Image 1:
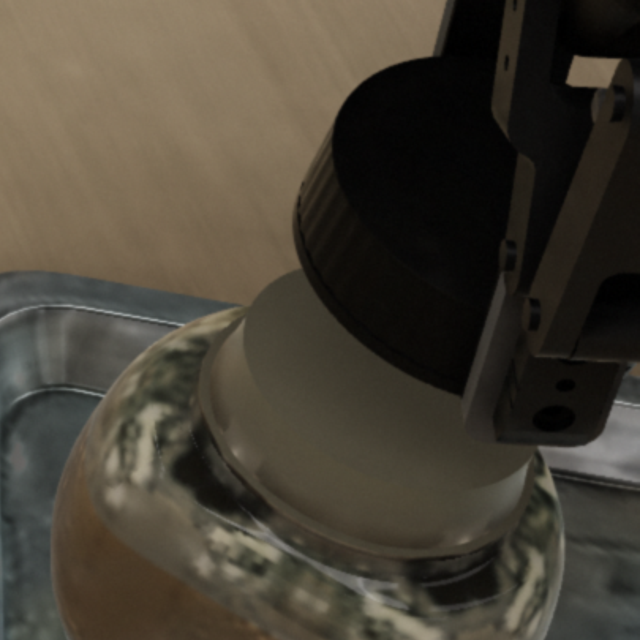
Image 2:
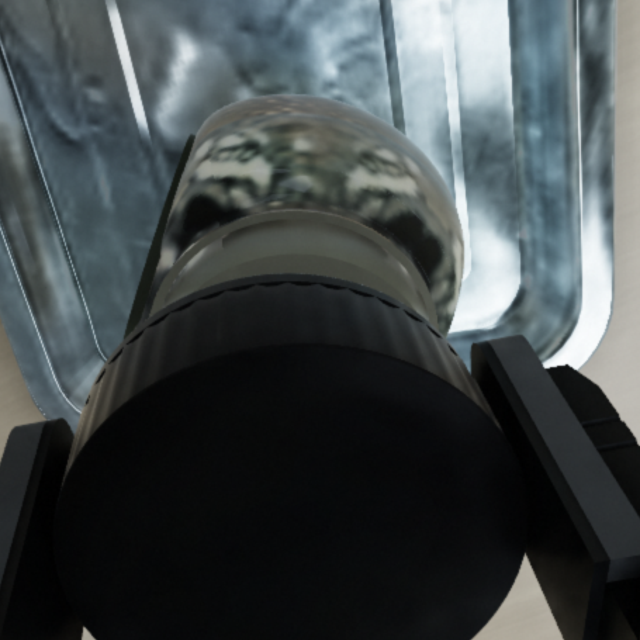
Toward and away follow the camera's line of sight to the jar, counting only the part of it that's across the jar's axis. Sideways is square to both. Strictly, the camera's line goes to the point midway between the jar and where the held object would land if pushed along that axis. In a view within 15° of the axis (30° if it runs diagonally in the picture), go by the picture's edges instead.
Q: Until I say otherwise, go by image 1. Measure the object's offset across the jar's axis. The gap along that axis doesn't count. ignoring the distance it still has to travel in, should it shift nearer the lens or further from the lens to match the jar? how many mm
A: nearer the lens, 3.6 mm
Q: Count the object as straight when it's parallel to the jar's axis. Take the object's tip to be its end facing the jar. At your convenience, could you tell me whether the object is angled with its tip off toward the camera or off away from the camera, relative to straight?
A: Away
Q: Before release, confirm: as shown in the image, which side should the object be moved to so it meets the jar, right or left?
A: Left
